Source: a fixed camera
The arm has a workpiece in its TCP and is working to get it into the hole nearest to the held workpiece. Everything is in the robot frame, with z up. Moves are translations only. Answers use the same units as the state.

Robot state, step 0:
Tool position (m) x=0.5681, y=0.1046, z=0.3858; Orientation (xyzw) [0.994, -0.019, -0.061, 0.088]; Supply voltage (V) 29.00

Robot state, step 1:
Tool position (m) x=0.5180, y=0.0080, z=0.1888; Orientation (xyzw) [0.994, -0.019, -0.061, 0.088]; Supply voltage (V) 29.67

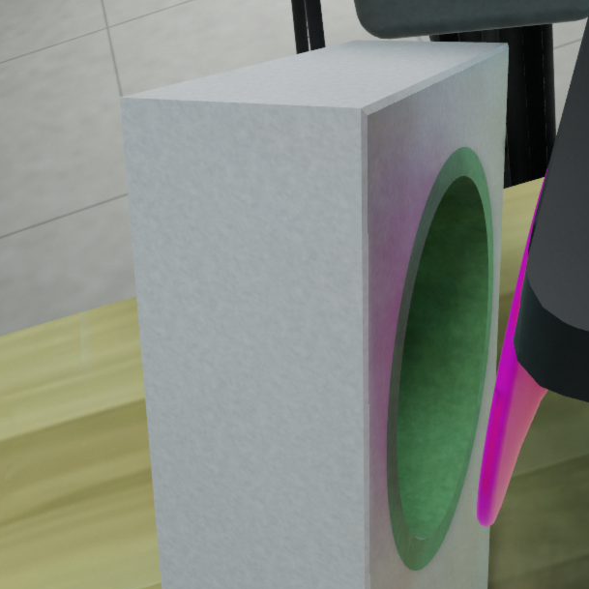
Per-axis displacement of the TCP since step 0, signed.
x=-0.0501, y=-0.0966, z=-0.1970

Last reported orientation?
[0.994, -0.019, -0.061, 0.088]
